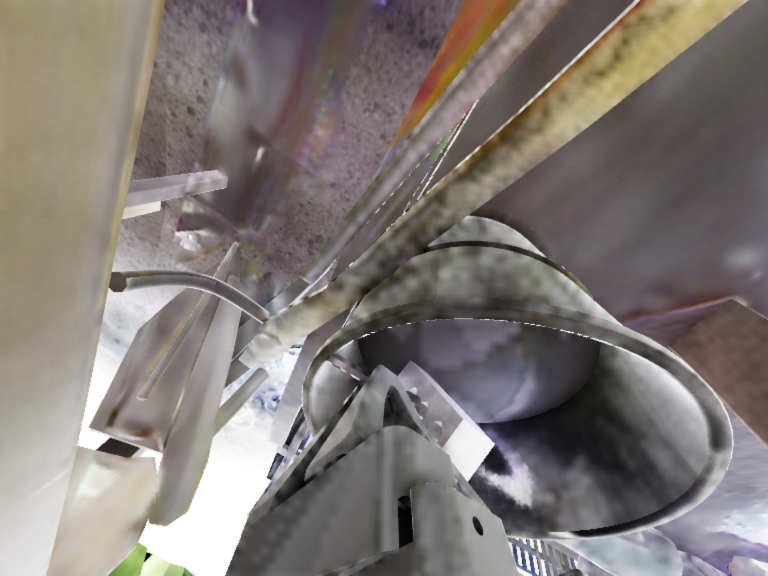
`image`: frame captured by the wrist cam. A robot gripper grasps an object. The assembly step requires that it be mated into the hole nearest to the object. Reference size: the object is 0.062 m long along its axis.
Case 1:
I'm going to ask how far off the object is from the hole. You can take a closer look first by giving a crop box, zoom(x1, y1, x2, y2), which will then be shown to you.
zoom(350, 350, 470, 470)
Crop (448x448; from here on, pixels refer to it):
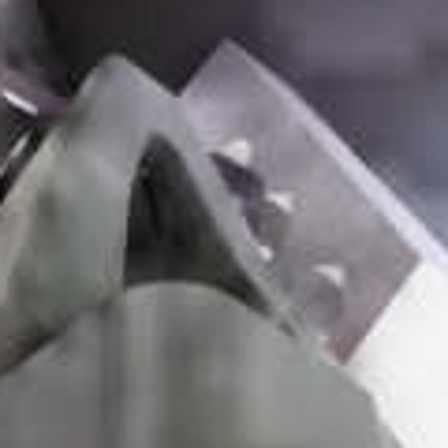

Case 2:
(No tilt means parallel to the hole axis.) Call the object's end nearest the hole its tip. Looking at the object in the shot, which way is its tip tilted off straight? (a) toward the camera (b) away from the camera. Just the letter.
b

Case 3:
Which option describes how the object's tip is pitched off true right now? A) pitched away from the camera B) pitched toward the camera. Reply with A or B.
A

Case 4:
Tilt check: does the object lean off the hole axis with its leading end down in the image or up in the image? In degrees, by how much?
up, 6°

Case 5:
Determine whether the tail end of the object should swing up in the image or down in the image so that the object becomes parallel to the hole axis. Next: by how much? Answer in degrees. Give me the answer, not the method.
up, 6°

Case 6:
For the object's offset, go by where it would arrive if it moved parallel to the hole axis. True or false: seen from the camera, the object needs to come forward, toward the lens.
False

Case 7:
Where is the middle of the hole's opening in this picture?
[263, 229]

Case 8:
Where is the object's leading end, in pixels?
[241, 210]

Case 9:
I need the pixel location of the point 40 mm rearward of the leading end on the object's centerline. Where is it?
[44, 95]

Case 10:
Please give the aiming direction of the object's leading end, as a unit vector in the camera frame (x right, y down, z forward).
[0.74, 0.57, 0.35]

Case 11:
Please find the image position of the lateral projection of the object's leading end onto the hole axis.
[221, 196]

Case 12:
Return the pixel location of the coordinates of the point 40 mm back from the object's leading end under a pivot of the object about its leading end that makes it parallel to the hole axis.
[45, 59]

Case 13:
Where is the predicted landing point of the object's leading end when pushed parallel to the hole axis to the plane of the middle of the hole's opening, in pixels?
[285, 244]
